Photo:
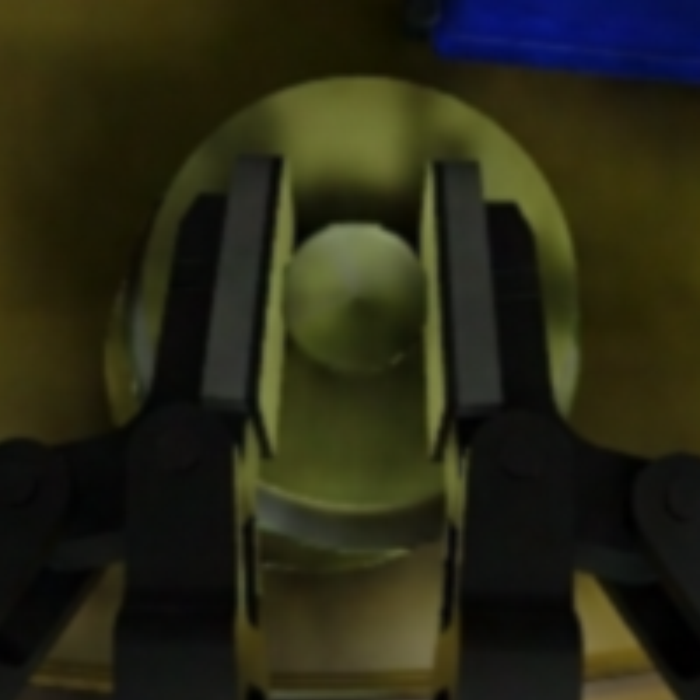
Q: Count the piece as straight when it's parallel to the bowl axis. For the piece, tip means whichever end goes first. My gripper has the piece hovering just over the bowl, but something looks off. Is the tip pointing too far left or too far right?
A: Too far right.
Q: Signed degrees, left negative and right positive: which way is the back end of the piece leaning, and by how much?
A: -12°
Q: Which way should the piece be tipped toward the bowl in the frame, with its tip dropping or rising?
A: dropping
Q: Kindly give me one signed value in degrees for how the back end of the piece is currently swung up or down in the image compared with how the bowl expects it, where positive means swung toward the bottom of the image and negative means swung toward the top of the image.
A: +20°
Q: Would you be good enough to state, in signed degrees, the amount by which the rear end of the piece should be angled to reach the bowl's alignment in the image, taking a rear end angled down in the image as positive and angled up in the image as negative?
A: -20°
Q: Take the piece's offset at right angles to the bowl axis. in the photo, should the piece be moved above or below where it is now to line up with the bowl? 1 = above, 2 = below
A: 1
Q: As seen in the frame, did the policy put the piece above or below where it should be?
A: Below
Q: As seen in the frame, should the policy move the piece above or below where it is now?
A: Above
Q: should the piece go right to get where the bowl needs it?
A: yes
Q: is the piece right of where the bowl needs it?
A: no
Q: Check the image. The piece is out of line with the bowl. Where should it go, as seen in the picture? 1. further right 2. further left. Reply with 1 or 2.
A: 1
